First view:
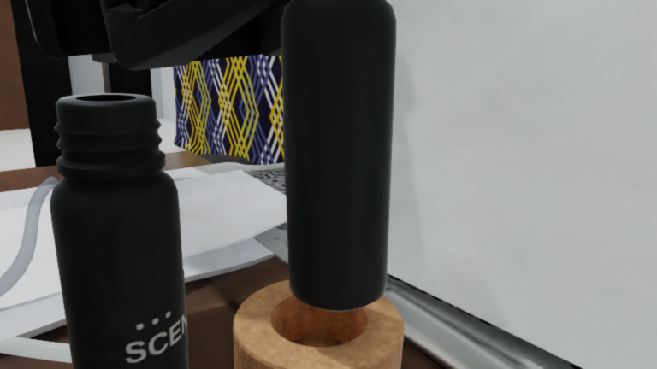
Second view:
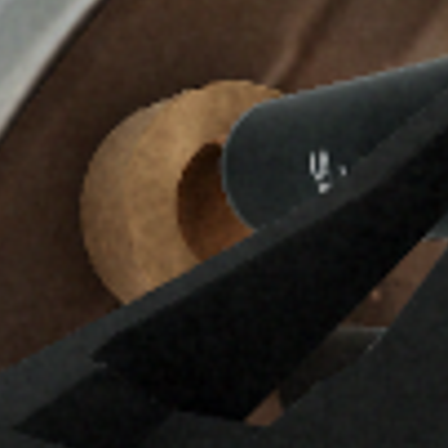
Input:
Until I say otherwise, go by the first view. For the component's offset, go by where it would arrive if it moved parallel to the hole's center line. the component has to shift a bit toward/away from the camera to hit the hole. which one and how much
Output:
away, 3.6 mm
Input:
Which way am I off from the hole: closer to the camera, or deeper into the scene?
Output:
Closer to the camera.
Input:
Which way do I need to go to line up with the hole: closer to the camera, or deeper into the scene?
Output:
Deeper into the scene.
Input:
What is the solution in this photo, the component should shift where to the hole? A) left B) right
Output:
A
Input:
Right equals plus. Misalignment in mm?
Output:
4.4 mm
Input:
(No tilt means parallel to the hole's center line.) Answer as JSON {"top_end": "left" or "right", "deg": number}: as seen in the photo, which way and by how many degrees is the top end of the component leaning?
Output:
{"top_end": "left", "deg": 2}
